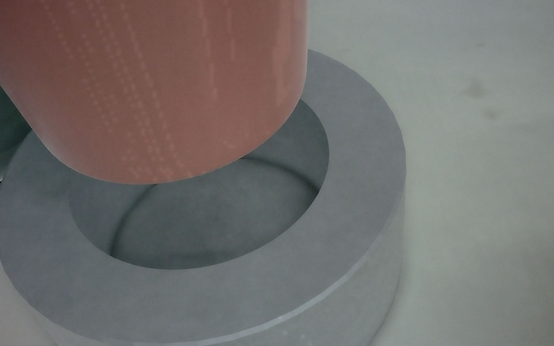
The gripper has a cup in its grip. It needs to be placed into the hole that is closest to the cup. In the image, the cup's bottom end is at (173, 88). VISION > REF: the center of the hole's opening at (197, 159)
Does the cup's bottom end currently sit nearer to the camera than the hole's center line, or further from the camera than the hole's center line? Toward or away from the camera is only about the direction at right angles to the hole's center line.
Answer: nearer
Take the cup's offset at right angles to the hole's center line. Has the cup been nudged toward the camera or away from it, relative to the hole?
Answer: Toward it
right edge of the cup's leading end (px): (299, 52)
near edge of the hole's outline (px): (228, 261)
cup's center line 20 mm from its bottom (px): (150, 13)
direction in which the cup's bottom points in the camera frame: [0.12, 0.67, 0.73]
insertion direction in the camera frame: [0.12, 0.68, 0.73]
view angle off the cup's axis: 52°
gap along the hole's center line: 30.9 mm
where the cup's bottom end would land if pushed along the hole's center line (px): (200, 179)
